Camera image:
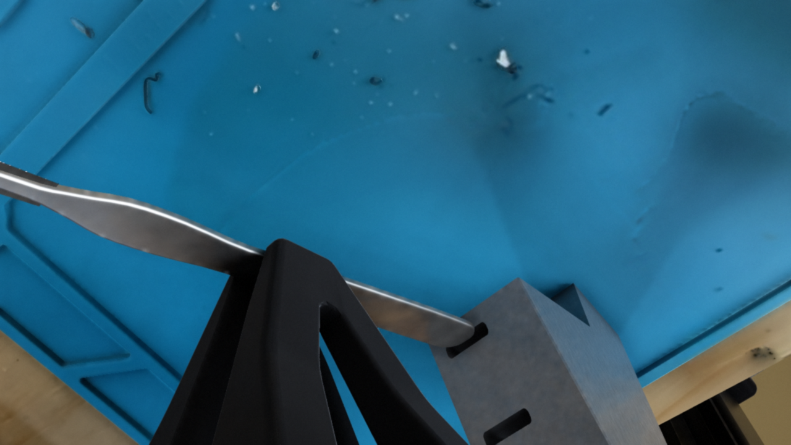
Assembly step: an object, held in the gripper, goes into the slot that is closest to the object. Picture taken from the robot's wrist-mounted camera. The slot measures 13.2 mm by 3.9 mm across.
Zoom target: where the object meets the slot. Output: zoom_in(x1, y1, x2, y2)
zoom_in(350, 270, 500, 420)
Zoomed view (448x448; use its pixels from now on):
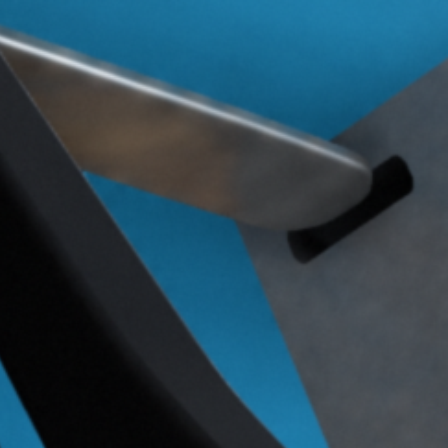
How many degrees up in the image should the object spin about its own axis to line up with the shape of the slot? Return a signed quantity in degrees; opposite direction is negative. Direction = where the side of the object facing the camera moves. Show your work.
Across its leading end, its midline runs from (316, 224) to (379, 182)
Matched to the slot, that would run from (316, 226) to (378, 180)
So it's rolled about 3° down in the image
Answer: 3
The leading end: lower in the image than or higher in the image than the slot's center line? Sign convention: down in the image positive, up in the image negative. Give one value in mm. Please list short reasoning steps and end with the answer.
Leading end at (347, 203), slot at (349, 209)
Gap along the axis ≈ 0.6 mm
Pushed straight in, it lands at (350, 205)
Its miss has a component of 4.7 px up in the image
Scale that way ≈ 11.53 px/mm
Offset = 4.7 / 11.53 = 0.4 mm
Answer: -0.4
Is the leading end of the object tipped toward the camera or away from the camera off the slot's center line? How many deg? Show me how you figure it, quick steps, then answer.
If it were straight, the object would be seen about 34° from end-on
It's seen about 34° from end-on
Its back end leans 34 - 34 = 0°
Answer: 0 deg
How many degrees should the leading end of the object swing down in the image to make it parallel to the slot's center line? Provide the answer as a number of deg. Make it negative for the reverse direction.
4
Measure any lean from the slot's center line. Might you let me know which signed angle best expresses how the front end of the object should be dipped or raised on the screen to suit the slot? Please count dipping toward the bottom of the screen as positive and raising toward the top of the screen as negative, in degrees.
+4°
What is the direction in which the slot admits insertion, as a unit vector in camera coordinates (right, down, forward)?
[0.58, 0.37, 0.72]
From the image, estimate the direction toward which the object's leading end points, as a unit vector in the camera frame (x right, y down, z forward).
[0.62, 0.31, 0.72]
